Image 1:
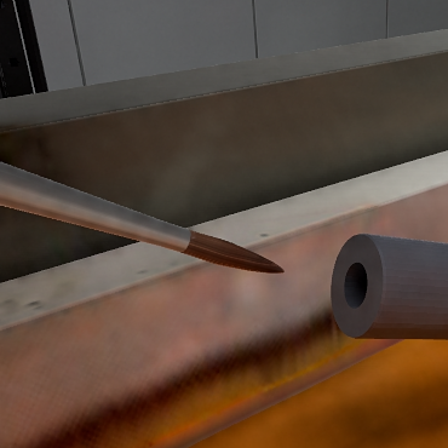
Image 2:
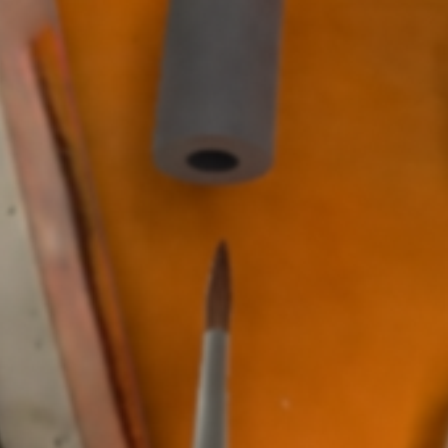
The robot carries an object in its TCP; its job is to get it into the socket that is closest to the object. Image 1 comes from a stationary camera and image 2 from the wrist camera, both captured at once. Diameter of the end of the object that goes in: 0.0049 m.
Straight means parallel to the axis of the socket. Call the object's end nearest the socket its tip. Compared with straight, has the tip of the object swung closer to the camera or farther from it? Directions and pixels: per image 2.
farther
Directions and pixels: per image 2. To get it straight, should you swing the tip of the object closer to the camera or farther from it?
closer
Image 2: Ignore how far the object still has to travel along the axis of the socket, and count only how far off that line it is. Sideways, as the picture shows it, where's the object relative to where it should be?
Too far right
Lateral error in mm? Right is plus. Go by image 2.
2.6 mm
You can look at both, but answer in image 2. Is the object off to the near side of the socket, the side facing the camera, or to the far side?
near
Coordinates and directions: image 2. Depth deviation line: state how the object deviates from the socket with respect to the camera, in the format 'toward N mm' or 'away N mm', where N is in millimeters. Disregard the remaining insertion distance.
toward 3.7 mm
